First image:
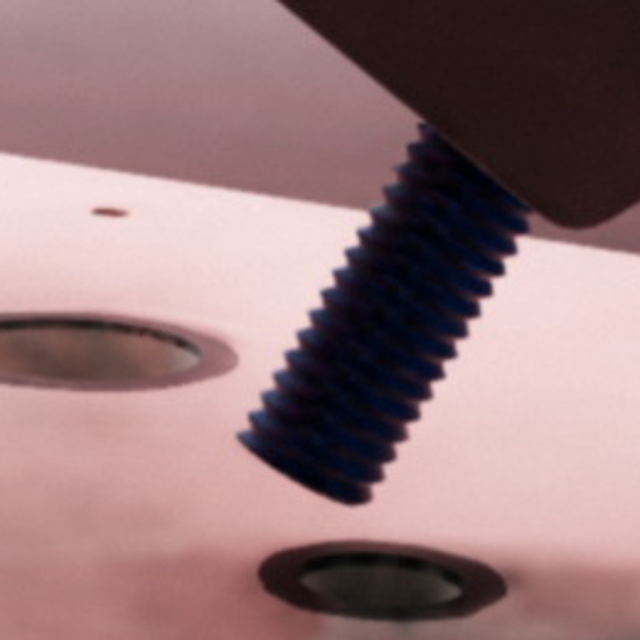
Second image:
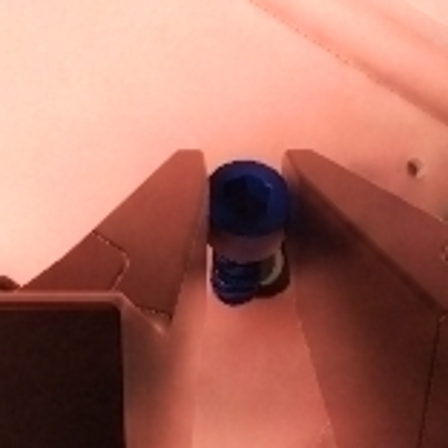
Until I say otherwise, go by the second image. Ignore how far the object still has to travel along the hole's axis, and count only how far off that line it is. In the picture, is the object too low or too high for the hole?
It's too low in the picture.
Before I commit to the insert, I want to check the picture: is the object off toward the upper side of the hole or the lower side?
It's off toward the lower side in the picture.
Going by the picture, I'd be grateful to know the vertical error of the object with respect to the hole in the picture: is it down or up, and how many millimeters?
Down, 3.8 mm
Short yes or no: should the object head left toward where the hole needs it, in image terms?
No
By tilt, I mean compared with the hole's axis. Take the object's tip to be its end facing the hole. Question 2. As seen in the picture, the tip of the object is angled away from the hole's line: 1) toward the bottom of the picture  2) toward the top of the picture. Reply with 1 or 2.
1
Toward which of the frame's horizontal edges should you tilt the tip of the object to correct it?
Toward the top edge
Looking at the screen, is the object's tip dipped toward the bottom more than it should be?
Yes
